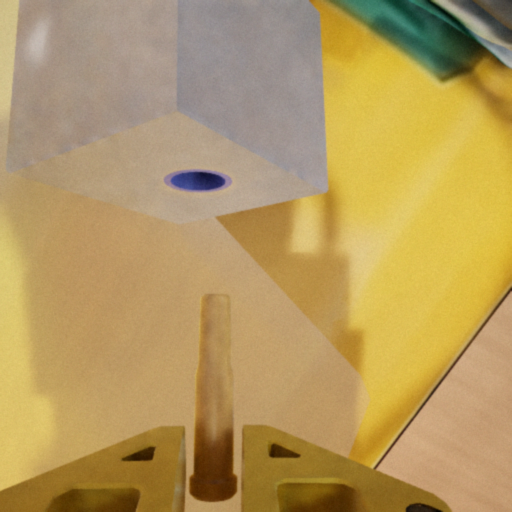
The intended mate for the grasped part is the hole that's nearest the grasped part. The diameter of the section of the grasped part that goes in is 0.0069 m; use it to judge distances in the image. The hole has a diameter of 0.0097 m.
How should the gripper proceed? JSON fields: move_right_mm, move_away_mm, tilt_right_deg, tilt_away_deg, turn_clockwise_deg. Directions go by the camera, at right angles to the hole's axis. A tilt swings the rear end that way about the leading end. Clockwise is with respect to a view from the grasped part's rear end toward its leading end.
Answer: {"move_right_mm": -3.2, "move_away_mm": -6.4, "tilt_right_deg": 1, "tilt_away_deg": -5, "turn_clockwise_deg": 0}
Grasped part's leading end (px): (215, 294)
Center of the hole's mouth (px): (198, 181)
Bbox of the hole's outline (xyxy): [170, 171, 225, 190]
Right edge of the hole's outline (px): (225, 181)
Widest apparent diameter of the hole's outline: 55 px
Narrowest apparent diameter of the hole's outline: 19 px
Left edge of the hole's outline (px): (170, 181)
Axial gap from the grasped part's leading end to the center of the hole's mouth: 19.3 mm
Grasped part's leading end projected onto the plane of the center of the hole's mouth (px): (215, 193)
